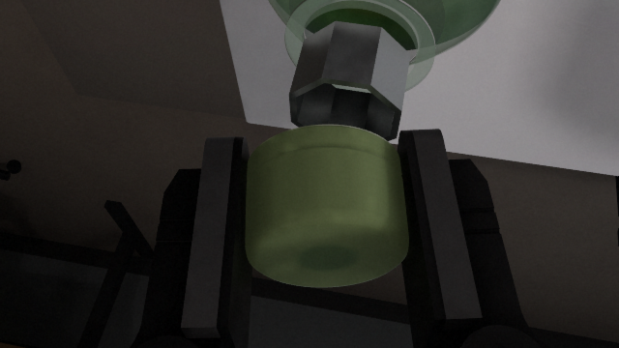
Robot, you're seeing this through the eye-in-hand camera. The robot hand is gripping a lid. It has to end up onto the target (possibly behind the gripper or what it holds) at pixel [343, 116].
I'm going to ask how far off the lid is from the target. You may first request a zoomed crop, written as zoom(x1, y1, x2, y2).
zoom(170, 0, 500, 330)
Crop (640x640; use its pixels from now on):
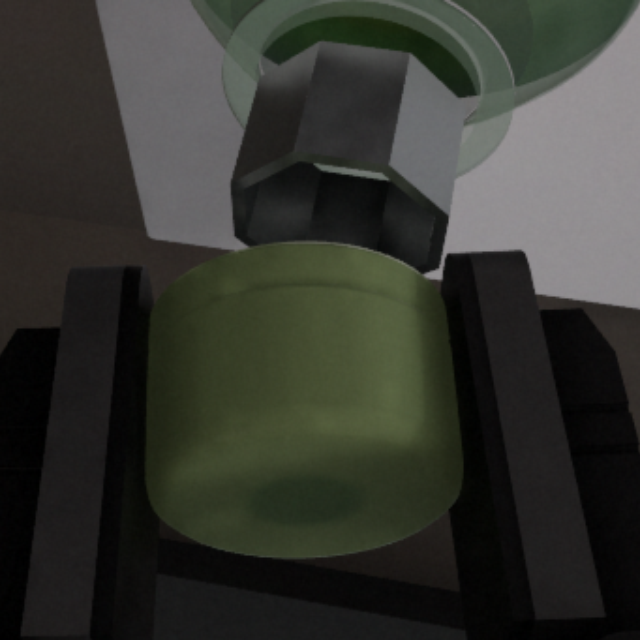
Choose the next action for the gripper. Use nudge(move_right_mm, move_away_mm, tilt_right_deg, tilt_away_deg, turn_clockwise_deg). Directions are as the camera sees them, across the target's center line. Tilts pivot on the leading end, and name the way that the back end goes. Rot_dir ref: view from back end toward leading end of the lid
nudge(1.6, 0.0, -13, 4, 0)
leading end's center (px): [297, 333]
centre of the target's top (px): [337, 227]
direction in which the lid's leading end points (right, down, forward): [-0.03, -0.84, 0.55]
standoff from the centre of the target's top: 13 mm
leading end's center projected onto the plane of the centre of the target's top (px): [321, 223]
